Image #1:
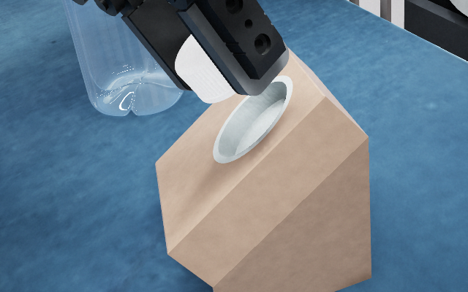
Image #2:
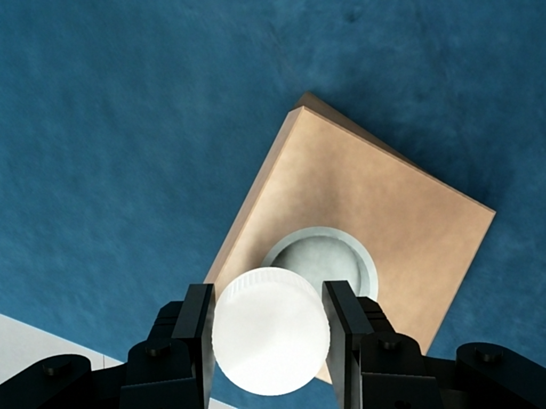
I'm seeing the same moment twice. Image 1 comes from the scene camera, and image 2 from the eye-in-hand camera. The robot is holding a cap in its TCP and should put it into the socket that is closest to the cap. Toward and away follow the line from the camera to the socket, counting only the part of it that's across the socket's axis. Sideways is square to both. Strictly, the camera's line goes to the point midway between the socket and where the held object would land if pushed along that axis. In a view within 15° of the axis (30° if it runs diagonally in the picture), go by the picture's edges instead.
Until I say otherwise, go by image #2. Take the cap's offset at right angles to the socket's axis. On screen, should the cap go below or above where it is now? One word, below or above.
above
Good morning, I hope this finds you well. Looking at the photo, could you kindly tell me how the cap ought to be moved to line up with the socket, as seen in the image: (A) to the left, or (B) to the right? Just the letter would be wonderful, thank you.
B
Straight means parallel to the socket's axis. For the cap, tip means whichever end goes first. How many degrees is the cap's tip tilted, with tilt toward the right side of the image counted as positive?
8°
